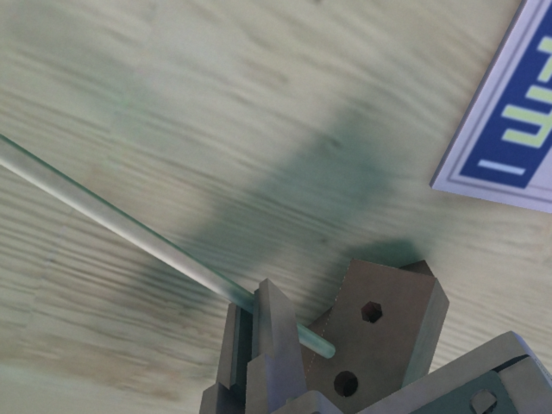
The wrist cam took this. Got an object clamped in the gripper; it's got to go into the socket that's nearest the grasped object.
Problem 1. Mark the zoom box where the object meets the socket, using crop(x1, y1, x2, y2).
crop(270, 274, 410, 414)
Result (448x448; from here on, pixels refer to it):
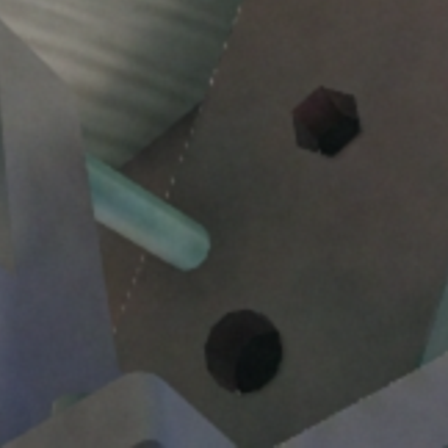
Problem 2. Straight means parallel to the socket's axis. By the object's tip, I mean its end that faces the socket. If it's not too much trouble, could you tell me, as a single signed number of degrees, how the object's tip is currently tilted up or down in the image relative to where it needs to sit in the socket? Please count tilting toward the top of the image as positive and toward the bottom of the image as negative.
-4°
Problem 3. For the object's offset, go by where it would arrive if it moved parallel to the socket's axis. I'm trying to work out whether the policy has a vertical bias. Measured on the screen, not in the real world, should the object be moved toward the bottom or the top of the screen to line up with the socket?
Bottom
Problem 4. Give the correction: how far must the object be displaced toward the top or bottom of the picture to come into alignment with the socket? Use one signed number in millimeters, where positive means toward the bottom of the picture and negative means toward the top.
+10.8 mm
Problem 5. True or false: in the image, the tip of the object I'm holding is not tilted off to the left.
True
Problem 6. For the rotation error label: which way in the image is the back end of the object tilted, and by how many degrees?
Left, 11°
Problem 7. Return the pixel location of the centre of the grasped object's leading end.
[192, 248]
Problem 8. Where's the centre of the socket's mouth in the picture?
[243, 351]
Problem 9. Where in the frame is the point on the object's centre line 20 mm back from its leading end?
[107, 195]
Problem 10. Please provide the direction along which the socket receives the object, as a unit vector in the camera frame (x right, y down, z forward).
[0.44, 0.50, 0.75]
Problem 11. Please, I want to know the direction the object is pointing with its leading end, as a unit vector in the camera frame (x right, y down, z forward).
[0.60, 0.50, 0.62]
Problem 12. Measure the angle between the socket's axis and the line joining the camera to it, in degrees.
23°
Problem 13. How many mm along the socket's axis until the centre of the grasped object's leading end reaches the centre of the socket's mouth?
12.2 mm
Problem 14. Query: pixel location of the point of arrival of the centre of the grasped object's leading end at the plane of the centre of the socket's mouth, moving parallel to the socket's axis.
[223, 273]
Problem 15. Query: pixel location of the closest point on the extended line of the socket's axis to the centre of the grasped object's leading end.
[211, 328]
